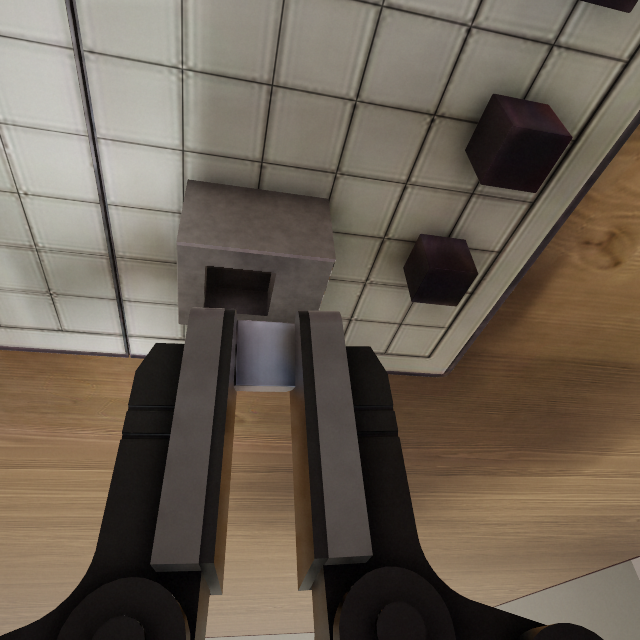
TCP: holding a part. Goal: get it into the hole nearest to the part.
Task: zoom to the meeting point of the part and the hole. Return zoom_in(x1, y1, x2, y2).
zoom_in(160, 230, 380, 450)
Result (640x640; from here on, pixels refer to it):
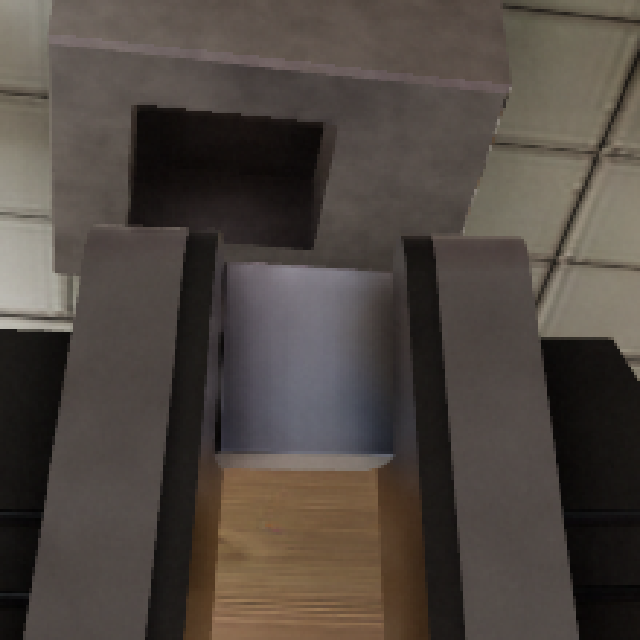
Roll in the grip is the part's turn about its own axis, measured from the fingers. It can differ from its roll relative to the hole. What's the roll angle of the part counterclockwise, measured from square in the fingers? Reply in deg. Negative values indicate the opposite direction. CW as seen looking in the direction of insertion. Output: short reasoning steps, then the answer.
Across its leading end, its midline runs from (210, 280) to (390, 291)
Square in the fingers, that would run from (209, 284) to (394, 287)
So it's rolled about 11° clockwise
Final answer: -11
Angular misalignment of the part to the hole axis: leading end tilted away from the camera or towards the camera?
Towards
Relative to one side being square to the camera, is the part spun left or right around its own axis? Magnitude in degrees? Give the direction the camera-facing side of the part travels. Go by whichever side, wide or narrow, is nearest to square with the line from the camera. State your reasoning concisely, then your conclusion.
Across its leading end, its midline runs from (210, 280) to (390, 291)
Square to the camera, that would run from (209, 284) to (394, 287)
So it's rolled about 12° right
Final answer: Right, 12°
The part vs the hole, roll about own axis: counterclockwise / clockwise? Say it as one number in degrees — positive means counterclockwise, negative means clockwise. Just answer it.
-6
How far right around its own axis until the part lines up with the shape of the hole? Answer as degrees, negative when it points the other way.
-6
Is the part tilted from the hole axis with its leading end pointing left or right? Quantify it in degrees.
0°
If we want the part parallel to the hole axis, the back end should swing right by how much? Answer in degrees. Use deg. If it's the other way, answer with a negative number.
0
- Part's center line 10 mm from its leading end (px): (299, 451)
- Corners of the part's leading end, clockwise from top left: (225, 260), (417, 272), (367, 307), (196, 298)
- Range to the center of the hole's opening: 8.9 cm
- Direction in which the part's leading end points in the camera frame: [-0.01, -0.97, 0.23]
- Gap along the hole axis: 7.3 mm
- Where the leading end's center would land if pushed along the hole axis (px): (303, 196)
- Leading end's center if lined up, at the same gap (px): (223, 272)
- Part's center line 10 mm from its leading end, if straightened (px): (301, 426)
